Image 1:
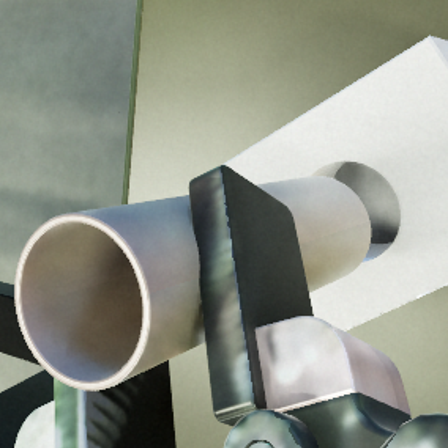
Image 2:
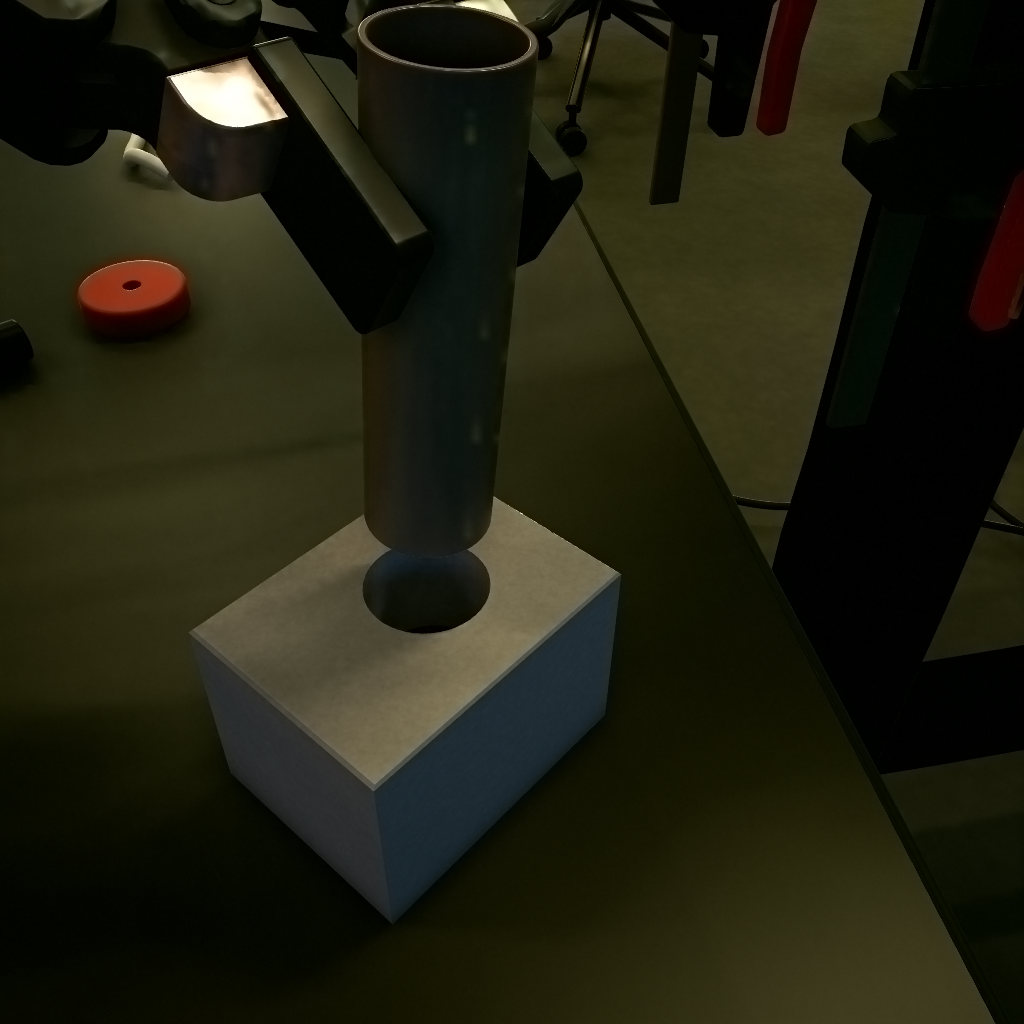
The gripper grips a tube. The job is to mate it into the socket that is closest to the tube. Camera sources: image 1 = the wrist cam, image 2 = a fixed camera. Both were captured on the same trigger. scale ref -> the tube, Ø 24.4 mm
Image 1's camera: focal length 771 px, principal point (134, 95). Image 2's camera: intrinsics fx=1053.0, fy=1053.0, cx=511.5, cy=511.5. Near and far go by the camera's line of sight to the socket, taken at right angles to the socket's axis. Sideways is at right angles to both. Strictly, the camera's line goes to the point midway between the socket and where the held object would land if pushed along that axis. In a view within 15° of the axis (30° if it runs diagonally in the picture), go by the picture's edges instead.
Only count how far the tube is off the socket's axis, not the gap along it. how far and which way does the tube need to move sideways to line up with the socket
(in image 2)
1.2 mm left
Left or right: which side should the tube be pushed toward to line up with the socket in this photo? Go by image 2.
left
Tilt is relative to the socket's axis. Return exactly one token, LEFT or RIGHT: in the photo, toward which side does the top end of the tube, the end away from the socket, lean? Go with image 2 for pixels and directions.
RIGHT
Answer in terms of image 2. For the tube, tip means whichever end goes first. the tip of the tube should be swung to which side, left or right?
right
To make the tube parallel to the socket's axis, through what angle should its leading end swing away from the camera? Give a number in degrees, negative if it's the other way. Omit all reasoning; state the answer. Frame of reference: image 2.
-1
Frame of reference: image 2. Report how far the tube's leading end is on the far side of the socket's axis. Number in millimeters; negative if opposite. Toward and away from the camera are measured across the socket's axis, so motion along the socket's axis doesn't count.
+1.5
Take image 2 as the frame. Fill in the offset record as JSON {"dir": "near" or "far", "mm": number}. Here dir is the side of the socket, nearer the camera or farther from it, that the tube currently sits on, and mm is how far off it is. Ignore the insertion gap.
{"dir": "far", "mm": 1.5}
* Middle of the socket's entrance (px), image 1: (347, 211)
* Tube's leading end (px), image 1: (319, 227)
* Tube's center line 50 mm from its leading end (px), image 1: (214, 259)
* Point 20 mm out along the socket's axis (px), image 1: (323, 224)
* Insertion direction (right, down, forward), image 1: [0.52, -0.01, 0.85]
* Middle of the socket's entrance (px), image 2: (426, 584)
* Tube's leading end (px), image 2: (428, 512)
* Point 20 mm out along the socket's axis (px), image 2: (422, 512)
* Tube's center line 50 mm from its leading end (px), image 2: (437, 287)
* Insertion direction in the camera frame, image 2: [-0.01, 0.73, 0.68]
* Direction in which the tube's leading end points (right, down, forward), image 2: [-0.09, 0.72, 0.69]
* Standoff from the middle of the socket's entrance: 18.5 mm
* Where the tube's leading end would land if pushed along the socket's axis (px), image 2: (432, 579)
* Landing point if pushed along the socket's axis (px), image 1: (342, 216)
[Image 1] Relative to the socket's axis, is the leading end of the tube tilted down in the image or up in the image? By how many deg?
Down, 4°
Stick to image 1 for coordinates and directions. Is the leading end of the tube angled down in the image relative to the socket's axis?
Yes
